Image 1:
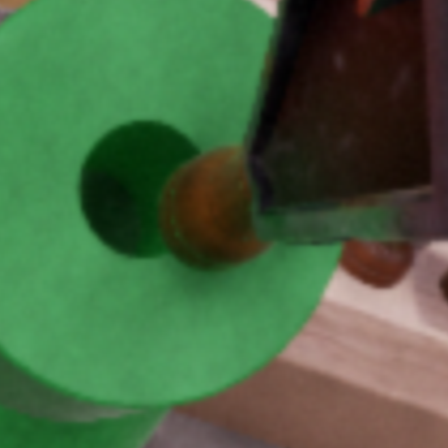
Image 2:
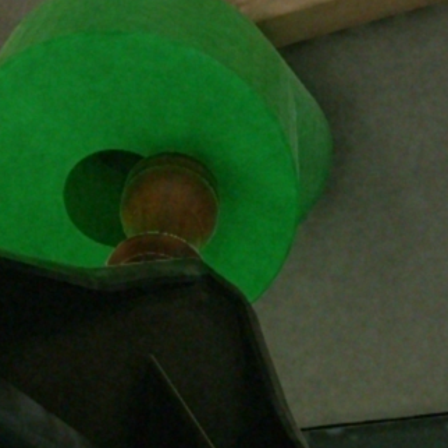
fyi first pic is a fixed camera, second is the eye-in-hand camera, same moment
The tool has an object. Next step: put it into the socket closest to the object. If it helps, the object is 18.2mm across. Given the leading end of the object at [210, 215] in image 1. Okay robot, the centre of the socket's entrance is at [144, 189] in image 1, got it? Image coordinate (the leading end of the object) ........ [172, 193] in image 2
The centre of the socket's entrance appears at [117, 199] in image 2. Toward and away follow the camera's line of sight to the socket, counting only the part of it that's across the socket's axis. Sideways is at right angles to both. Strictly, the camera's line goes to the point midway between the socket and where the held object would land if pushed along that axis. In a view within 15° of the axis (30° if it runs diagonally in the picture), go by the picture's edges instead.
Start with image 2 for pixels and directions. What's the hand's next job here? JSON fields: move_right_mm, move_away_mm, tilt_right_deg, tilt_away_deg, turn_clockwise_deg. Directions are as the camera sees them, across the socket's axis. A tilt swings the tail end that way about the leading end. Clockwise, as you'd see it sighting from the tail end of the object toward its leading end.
{"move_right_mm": -9.9, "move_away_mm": 4.9, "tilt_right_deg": 0, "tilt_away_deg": 0, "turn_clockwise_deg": 0}
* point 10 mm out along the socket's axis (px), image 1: [168, 174]
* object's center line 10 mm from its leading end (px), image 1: [238, 200]
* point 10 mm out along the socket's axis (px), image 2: [110, 225]
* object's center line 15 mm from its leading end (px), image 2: [165, 234]
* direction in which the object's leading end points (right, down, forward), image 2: [0.18, -0.39, 0.90]
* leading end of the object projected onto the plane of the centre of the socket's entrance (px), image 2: [173, 189]
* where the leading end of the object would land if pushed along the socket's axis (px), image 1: [206, 217]
